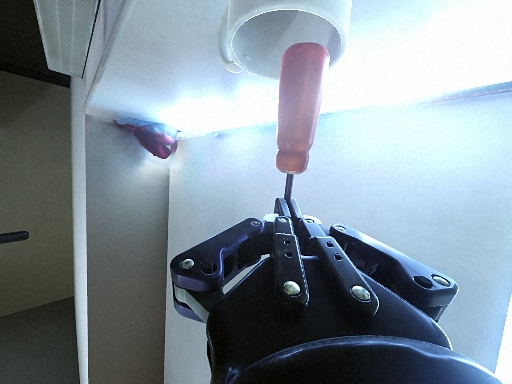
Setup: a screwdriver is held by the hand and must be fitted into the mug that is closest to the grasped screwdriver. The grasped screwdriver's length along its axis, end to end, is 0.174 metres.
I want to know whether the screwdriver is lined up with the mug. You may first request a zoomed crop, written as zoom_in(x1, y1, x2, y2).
zoom_in(180, 0, 490, 310)
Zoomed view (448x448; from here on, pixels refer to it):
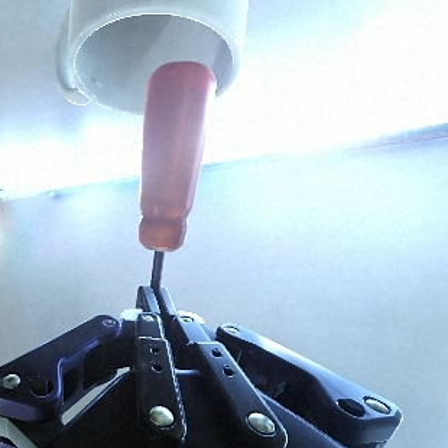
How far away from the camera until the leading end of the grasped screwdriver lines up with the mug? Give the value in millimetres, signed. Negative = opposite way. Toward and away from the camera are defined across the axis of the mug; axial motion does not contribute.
16.2
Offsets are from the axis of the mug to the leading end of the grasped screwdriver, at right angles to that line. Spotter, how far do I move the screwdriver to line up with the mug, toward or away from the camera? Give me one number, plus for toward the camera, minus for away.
-16.2 mm
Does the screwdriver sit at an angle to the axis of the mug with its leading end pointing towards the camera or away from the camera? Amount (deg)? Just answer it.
Towards, 9°
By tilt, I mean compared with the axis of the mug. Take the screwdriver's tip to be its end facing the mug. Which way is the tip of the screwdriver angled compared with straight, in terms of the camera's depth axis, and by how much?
Toward the camera, 9°
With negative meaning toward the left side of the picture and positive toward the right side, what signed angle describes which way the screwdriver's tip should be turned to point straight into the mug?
-2°
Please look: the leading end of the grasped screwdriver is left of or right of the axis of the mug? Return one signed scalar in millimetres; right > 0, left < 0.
15.7
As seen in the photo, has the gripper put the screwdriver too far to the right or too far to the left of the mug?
It has put it too far to the right.
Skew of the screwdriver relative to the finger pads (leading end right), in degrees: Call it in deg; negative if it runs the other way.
0
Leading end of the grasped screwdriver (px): [182, 74]
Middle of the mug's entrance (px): [150, 78]
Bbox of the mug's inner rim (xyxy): [74, 15, 233, 115]
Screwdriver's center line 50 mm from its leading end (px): [168, 182]
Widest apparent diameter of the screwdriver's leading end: 64 px
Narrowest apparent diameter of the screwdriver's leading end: 28 px
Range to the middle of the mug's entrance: 19.1 cm
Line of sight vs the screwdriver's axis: 69°
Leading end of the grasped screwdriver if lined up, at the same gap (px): [149, 93]
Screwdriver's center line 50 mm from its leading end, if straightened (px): [172, 179]
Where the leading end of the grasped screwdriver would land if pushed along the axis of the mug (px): [183, 57]
